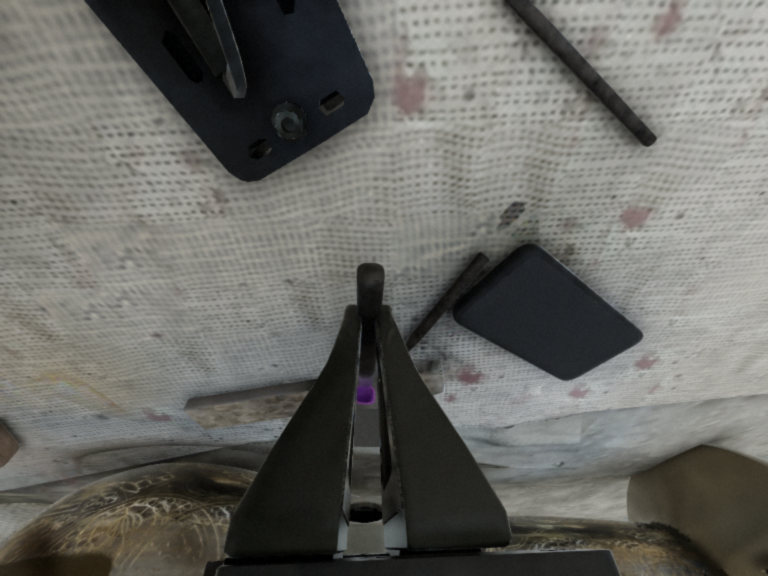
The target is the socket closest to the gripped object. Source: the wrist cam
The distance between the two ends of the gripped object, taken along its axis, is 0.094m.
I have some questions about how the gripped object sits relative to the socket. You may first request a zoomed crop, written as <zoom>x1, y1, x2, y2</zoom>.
<zoom>310, 310, 410, 410</zoom>
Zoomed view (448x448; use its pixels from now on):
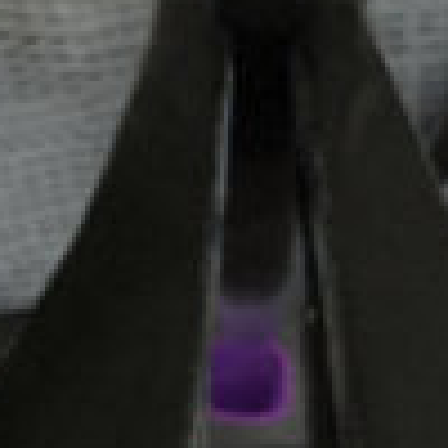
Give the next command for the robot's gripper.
Tilt the gripped object's rear end 4° right and 13° farther from the camera, pivoting on its leading end. Shift the gripped object 0.6 mm right and 2.7 mm closer to the camera. Then push it straight in.
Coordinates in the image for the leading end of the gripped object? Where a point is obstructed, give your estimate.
[248, 337]
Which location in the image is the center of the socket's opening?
[244, 378]
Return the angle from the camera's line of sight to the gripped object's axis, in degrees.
21
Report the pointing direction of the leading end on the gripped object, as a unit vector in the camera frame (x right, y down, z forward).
[-0.06, 0.63, 0.77]
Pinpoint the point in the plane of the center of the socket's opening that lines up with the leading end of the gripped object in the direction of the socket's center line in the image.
[243, 359]
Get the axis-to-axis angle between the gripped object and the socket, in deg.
14
